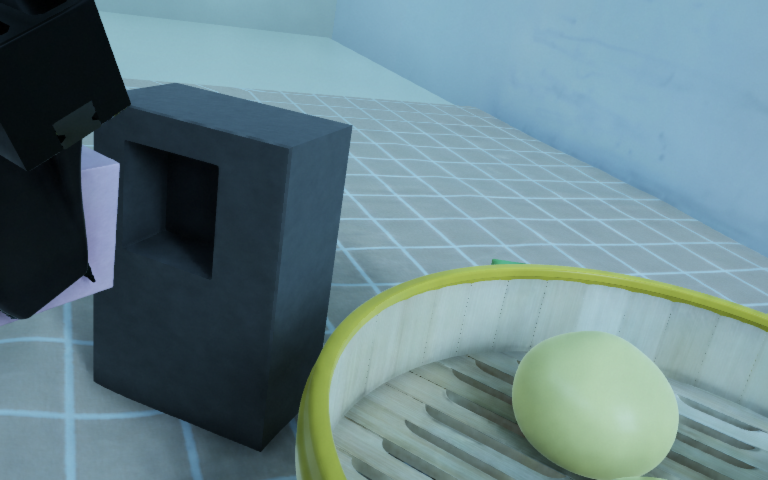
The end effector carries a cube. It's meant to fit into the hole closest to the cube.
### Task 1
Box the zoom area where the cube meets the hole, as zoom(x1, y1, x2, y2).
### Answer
zoom(0, 0, 390, 390)
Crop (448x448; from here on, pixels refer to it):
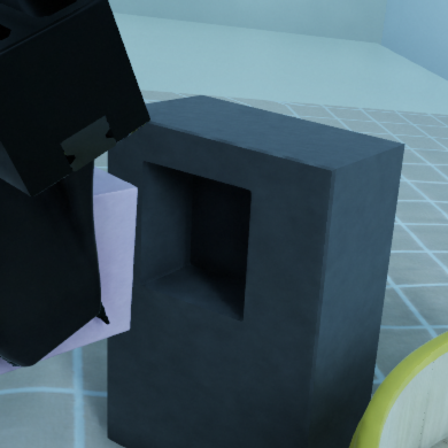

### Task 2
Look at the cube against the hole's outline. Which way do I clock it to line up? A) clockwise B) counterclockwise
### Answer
B

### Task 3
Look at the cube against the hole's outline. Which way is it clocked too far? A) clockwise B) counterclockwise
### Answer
A

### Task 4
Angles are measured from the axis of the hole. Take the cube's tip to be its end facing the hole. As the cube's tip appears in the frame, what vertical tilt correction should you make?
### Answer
Tip tilted up

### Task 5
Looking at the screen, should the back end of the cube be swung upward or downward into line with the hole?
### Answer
downward

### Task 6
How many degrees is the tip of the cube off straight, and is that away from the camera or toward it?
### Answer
8.6°, toward the camera

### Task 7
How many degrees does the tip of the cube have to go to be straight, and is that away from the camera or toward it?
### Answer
8.6°, away from the camera
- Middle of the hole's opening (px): [193, 241]
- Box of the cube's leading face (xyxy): [43, 139, 141, 330]
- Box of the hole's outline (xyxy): [140, 160, 251, 321]
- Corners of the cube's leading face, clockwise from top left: [47, 139], [141, 186], [131, 330], [43, 277]
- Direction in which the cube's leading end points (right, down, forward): [0.53, -0.23, 0.82]
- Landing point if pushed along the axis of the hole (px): [182, 204]
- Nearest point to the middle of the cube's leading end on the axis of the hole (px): [102, 277]
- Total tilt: 10.4°
